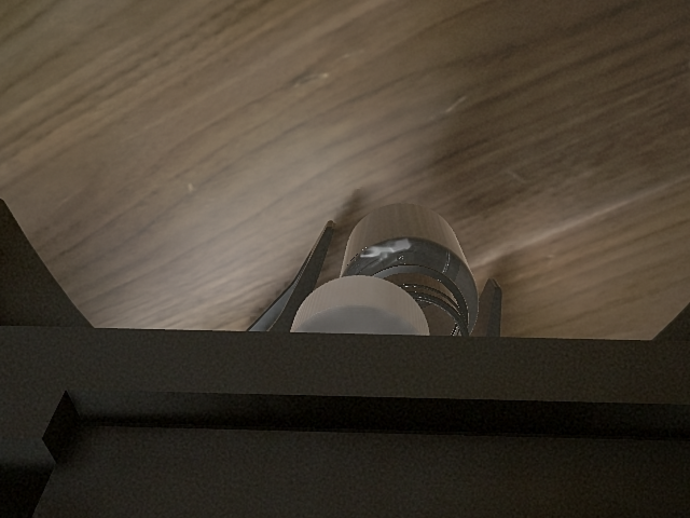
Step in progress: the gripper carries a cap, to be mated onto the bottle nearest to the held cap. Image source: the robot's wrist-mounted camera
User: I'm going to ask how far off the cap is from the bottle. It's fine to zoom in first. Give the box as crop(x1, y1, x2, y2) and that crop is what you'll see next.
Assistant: crop(200, 188, 530, 518)
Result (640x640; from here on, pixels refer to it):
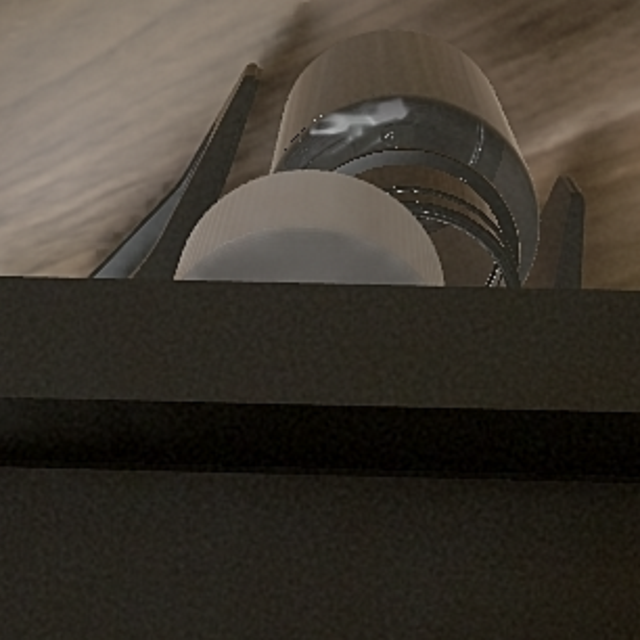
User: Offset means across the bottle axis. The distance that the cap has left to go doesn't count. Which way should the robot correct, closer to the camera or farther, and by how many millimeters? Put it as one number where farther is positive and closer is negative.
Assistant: +4 mm
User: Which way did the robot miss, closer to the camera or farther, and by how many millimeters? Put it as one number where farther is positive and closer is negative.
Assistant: -4 mm
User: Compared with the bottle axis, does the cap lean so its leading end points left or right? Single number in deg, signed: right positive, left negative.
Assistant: 0.0
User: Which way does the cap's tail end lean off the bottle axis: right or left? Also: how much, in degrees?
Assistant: 0.0°
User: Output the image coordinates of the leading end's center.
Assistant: x=309, y=293
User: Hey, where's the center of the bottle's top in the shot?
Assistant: x=406, y=311
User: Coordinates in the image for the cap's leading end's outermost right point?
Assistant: x=444, y=294
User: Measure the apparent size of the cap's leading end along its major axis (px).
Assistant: 267 px
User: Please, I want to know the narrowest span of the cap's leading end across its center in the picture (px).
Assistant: 236 px
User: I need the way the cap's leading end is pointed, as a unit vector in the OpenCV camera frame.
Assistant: [0.07, -0.34, 0.94]
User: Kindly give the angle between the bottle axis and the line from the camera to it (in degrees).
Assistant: 28.1°
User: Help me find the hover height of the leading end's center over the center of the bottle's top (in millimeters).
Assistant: 3 mm
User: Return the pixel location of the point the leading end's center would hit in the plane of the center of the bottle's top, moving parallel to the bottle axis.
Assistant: x=310, y=282
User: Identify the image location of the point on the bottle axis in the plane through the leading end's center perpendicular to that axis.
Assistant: x=407, y=322
